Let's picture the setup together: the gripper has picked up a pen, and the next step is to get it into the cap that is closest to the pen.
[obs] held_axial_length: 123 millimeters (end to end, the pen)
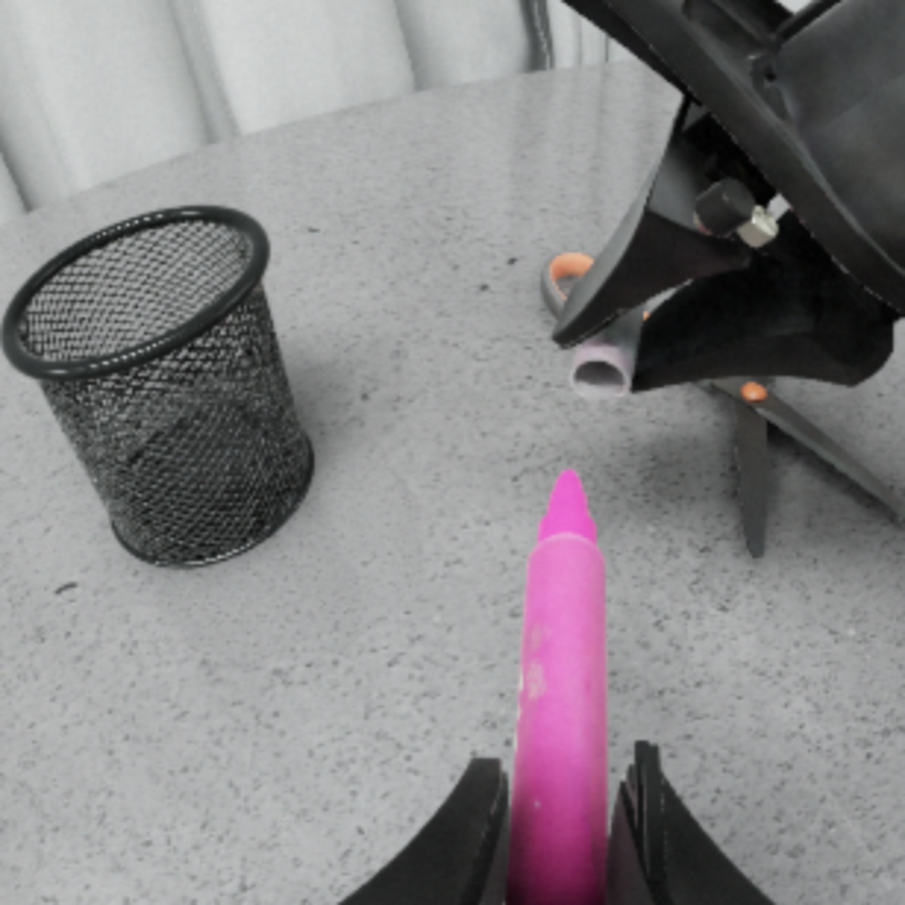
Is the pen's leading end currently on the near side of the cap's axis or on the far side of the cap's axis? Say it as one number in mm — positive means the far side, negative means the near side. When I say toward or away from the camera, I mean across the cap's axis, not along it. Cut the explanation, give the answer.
-4.0
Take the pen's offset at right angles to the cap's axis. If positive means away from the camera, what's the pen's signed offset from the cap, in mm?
-4.0 mm
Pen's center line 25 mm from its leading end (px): (566, 559)
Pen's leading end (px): (568, 471)
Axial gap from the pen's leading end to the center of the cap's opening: 33.8 mm
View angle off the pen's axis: 43°
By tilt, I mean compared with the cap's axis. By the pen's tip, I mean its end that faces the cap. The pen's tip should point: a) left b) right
b
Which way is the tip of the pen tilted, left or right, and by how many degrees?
Left, 8 degrees
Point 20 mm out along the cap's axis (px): (586, 438)
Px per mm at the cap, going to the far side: 3.0
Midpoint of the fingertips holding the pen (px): (560, 802)
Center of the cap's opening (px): (599, 379)
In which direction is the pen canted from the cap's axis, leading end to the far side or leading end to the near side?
Far side
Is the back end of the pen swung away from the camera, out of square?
No
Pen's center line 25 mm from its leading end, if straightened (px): (547, 567)
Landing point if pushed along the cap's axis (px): (592, 366)
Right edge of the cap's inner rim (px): (624, 385)
